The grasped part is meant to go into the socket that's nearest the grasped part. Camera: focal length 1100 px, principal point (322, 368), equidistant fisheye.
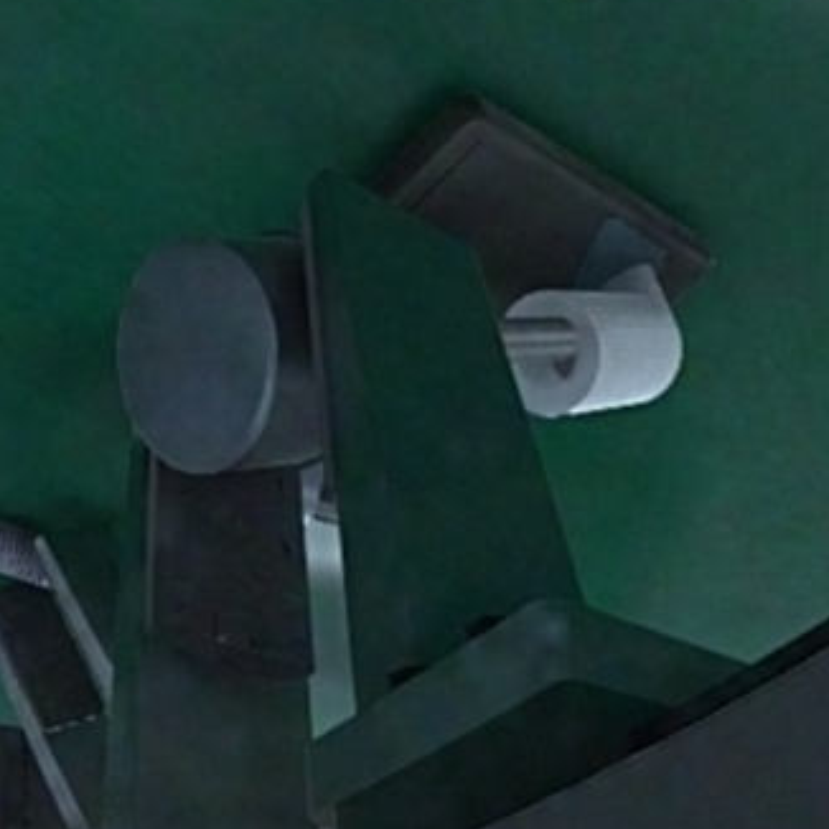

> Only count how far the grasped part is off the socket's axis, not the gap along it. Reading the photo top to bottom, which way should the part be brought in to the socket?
Toward the bottom
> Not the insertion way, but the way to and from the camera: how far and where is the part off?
3 mm too close to the camera
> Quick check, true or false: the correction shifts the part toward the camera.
False
